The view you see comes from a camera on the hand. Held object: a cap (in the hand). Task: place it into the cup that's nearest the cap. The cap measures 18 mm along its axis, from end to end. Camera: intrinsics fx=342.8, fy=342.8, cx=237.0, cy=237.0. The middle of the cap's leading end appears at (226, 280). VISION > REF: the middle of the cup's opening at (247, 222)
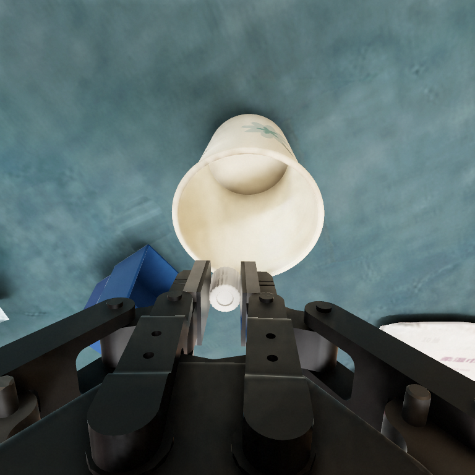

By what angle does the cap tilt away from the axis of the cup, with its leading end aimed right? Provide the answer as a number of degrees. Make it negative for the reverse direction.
-0.2

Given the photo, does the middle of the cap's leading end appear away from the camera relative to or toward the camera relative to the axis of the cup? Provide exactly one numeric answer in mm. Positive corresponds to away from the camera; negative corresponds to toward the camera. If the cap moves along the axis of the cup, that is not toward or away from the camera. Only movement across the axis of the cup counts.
25

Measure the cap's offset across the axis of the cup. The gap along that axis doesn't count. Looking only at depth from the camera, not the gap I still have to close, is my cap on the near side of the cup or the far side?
It's on the far side.

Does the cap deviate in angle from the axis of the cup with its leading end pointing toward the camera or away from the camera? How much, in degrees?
Away, 14.0 degrees

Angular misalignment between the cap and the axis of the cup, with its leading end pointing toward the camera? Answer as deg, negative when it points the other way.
-14.0

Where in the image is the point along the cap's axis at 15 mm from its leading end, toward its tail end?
(225, 295)

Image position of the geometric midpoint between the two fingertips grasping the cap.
(225, 286)

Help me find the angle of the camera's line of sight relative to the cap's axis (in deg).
27.0 degrees

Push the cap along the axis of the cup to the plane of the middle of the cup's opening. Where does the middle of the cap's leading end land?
(227, 262)

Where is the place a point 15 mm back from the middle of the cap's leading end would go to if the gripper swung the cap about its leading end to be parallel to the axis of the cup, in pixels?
(225, 302)
